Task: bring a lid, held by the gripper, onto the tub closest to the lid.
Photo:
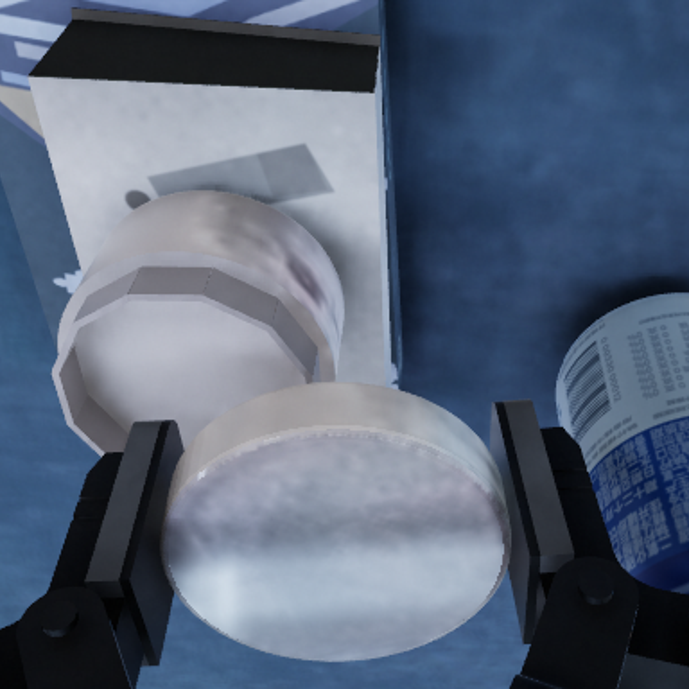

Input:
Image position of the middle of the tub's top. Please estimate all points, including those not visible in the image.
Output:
[186, 402]

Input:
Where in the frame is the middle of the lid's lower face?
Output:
[338, 505]

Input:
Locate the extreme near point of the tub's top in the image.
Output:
[203, 295]

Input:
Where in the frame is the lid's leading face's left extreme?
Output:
[171, 480]

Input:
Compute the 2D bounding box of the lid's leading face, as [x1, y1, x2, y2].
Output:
[170, 377, 501, 608]

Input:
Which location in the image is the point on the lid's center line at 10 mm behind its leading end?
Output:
[337, 549]

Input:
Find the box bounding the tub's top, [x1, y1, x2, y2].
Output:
[50, 293, 317, 494]

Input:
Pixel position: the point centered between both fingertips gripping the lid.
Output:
[337, 453]

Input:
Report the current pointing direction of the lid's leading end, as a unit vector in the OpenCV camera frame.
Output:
[-0.04, -0.61, 0.79]

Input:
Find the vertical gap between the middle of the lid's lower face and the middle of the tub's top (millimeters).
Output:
22.8

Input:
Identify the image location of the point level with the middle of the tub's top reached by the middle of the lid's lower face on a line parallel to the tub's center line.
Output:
[348, 420]

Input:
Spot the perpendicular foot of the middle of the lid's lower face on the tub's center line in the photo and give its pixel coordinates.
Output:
[157, 486]

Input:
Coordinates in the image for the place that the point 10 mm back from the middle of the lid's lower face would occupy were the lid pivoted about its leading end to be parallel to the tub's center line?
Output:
[332, 549]

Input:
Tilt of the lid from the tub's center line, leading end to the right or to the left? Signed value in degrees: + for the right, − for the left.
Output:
-5

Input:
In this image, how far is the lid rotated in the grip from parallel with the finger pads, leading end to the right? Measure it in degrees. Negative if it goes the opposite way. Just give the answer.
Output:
0

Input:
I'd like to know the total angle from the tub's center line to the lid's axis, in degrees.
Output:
5
